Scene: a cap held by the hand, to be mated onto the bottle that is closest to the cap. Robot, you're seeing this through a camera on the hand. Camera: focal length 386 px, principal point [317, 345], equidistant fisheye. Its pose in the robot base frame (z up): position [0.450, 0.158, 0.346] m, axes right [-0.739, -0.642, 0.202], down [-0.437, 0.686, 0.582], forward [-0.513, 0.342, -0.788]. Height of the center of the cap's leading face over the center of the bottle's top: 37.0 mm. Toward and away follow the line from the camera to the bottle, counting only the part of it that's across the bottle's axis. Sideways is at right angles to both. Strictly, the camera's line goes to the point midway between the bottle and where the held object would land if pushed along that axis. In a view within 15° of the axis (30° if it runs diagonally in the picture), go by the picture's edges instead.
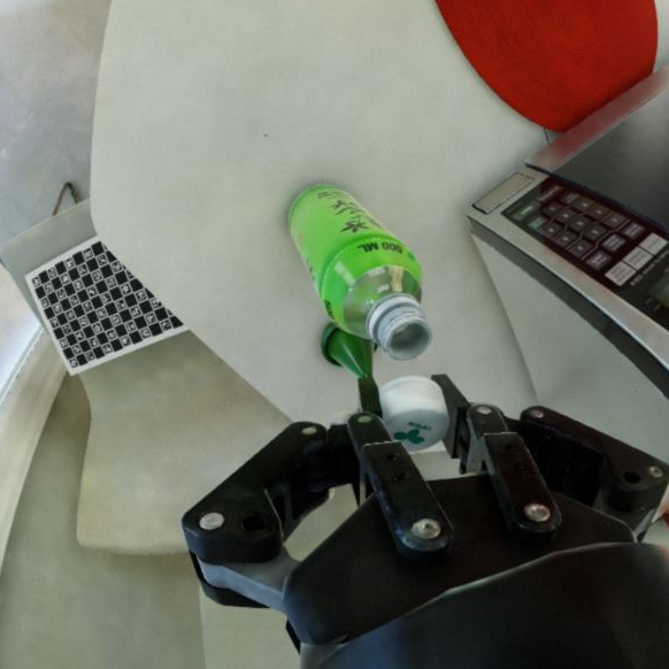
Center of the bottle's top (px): [409, 341]
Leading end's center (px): [407, 399]
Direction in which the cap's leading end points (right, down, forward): [0.01, -0.64, 0.76]
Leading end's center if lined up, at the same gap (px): [442, 390]
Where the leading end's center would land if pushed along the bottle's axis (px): [379, 347]

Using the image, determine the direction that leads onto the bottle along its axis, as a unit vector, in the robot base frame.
[0.00, 0.00, -1.00]

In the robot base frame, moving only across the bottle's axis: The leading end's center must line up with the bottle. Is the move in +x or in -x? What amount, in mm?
-x, 11.1 mm

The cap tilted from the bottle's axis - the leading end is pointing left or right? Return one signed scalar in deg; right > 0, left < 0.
13

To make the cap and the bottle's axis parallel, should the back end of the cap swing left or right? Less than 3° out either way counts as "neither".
Right

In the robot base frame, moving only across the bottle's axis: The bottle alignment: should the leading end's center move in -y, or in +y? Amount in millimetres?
-y, 11.8 mm

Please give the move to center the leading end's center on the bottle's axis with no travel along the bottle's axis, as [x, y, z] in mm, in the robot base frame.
[-11.1, -11.8, 0.0]
